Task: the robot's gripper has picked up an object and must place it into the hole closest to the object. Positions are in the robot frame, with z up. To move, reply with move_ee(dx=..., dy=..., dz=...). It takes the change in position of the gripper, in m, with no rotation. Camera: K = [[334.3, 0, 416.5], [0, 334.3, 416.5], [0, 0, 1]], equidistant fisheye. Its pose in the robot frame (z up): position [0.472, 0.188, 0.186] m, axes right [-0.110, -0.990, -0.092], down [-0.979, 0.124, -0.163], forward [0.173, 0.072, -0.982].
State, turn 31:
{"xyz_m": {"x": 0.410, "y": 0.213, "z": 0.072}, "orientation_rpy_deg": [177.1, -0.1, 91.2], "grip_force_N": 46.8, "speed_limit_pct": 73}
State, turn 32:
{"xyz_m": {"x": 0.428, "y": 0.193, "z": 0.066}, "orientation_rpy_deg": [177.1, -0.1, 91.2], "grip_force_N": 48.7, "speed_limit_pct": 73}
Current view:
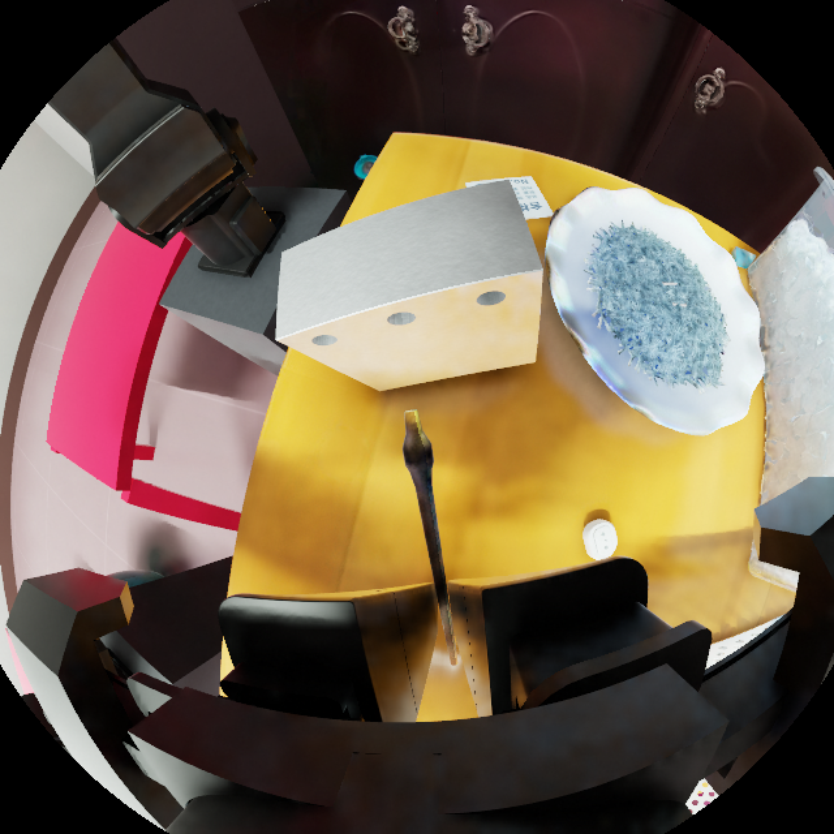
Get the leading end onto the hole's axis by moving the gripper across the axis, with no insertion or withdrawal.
move_ee(dx=0.000, dy=0.000, dz=-0.002)
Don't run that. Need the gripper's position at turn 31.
{"x": 0.410, "y": 0.213, "z": 0.072}
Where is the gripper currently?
{"x": 0.428, "y": 0.193, "z": 0.066}
